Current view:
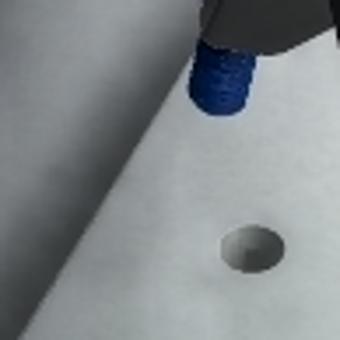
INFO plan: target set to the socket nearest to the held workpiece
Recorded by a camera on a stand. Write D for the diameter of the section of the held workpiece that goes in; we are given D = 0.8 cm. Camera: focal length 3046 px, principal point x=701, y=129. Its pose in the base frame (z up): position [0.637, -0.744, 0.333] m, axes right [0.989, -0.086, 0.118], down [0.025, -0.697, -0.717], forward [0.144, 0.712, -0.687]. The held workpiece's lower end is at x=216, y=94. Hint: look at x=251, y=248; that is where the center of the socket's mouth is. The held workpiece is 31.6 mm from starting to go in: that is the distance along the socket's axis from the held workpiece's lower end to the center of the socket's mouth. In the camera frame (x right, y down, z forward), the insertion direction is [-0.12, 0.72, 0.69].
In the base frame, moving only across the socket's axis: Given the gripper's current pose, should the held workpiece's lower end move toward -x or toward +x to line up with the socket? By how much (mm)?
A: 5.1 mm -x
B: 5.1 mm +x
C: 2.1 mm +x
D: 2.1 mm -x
B

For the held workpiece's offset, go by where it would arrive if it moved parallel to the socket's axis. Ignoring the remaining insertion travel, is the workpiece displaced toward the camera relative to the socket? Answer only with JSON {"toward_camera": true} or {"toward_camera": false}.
{"toward_camera": true}

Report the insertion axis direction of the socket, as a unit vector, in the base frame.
[0.00, 0.00, -1.00]

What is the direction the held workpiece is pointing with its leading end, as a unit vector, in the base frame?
[-0.15, 0.06, -0.99]

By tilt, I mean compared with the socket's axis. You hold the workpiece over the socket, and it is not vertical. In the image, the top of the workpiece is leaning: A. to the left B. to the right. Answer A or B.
B

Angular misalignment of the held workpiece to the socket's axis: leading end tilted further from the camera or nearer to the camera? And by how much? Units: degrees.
3° further
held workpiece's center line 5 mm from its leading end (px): x=222, y=69
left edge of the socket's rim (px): x=218, y=247
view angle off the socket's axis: 44°
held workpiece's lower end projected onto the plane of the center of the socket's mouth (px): x=214, y=259
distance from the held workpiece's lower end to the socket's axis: 5.6 mm
